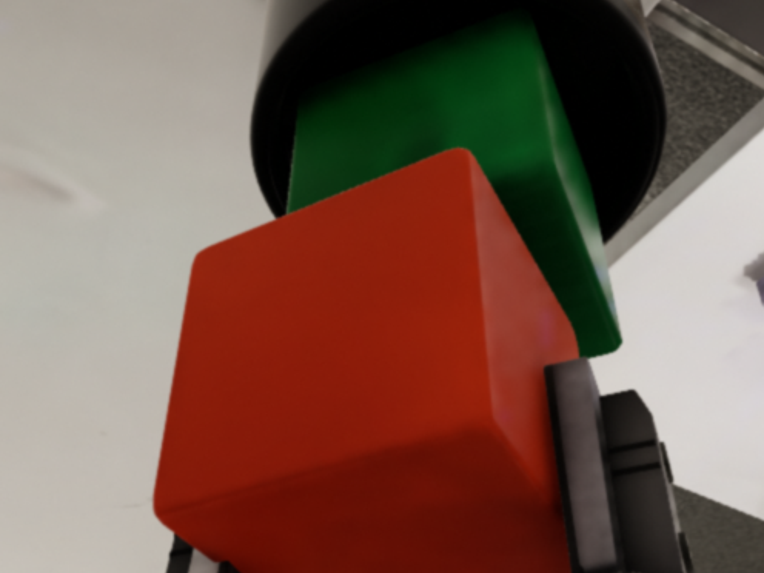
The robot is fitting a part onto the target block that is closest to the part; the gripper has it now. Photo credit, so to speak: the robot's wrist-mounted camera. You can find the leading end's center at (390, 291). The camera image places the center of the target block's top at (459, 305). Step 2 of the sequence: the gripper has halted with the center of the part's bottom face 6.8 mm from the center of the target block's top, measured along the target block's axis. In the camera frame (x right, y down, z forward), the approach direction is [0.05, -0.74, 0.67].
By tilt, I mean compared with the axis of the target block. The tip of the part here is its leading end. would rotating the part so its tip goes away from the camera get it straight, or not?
yes
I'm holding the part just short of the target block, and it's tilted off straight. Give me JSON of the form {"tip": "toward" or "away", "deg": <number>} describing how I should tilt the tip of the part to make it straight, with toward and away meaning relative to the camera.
{"tip": "away", "deg": 2}
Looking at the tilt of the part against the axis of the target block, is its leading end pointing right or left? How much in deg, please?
left, 1°
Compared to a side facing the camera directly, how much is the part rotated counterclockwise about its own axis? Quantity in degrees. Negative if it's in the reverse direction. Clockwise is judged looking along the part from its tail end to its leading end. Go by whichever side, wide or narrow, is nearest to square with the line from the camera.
27
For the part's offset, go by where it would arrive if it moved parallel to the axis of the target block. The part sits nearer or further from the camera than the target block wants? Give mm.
Nearer, 11 mm.
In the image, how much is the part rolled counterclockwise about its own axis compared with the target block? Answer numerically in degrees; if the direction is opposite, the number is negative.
4
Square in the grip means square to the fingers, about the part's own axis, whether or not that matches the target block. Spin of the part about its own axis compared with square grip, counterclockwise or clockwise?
counterclockwise
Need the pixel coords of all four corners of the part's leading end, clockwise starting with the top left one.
(191, 250), (465, 139), (576, 330), (335, 404)
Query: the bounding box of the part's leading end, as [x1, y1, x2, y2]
[191, 139, 576, 404]
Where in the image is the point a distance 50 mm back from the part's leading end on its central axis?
(391, 554)
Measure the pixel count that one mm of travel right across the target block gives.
5.5
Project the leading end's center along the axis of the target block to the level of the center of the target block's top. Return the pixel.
(390, 264)
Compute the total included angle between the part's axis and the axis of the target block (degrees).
2°
